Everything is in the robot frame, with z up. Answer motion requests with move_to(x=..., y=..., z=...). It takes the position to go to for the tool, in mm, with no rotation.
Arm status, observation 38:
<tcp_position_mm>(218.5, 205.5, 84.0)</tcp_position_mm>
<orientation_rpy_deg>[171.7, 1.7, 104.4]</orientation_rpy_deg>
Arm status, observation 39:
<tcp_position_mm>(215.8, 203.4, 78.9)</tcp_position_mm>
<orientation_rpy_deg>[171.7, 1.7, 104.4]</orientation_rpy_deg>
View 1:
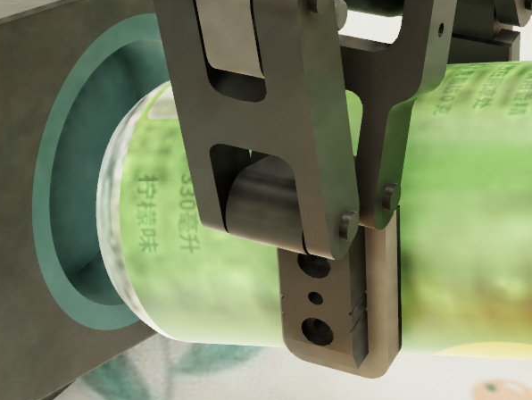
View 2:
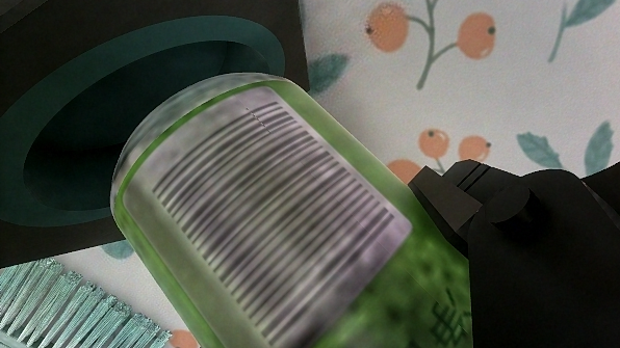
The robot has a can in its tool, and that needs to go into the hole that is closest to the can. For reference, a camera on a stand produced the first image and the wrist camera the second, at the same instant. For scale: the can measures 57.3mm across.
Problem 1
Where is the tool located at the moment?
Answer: (215.8, 203.4, 78.9)
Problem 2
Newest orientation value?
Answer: [171.7, 1.7, 104.4]
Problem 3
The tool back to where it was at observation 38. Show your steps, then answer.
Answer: Now at (215.8, 203.4, 78.9)
Move by (2.7, 2.1, 5.1)
x: 215.8 + 2.7 = 218.5
y: 203.4 + 2.1 = 205.5
z: 78.9 + 5.1 = 84.0
Answer: move_to(x=218.5, y=205.5, z=84.0)
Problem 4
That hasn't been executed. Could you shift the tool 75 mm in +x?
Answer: move_to(x=290.8, y=203.4, z=78.9)
